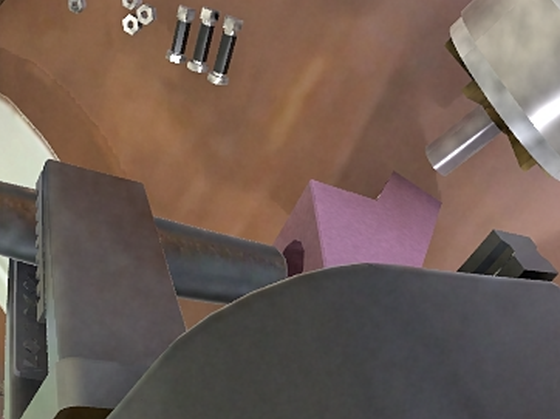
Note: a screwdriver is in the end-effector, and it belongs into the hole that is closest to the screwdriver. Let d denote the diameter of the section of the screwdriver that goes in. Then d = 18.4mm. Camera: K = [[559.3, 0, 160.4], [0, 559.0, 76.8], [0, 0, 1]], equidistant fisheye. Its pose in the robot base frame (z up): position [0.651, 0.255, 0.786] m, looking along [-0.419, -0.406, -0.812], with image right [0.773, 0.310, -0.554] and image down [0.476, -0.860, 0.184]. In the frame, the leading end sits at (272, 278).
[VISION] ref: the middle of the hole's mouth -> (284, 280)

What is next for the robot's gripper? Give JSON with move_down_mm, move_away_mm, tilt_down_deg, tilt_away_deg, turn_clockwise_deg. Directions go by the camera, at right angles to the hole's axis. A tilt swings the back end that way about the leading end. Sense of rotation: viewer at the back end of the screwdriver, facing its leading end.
{"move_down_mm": -0.4, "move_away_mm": -4.3, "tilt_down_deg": -5, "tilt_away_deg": 16, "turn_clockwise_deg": 0}

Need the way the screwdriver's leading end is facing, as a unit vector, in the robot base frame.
[0.71, -0.11, -0.69]

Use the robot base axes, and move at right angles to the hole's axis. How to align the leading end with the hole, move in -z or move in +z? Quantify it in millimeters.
+z, 2.7 mm

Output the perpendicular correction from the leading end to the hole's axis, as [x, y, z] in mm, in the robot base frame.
[1.5, 3.1, 2.7]

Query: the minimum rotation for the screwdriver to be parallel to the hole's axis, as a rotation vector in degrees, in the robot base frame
[3, -16, 6]
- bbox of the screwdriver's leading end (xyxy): [256, 250, 290, 307]
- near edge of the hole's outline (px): (299, 284)
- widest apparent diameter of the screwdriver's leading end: 58 px
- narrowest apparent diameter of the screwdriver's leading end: 33 px
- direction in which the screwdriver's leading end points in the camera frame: [0.90, 0.31, 0.31]
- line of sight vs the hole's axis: 70°
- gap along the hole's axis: 1.9 mm
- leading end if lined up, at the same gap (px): (278, 278)
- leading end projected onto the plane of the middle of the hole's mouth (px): (279, 280)
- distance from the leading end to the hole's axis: 4.3 mm
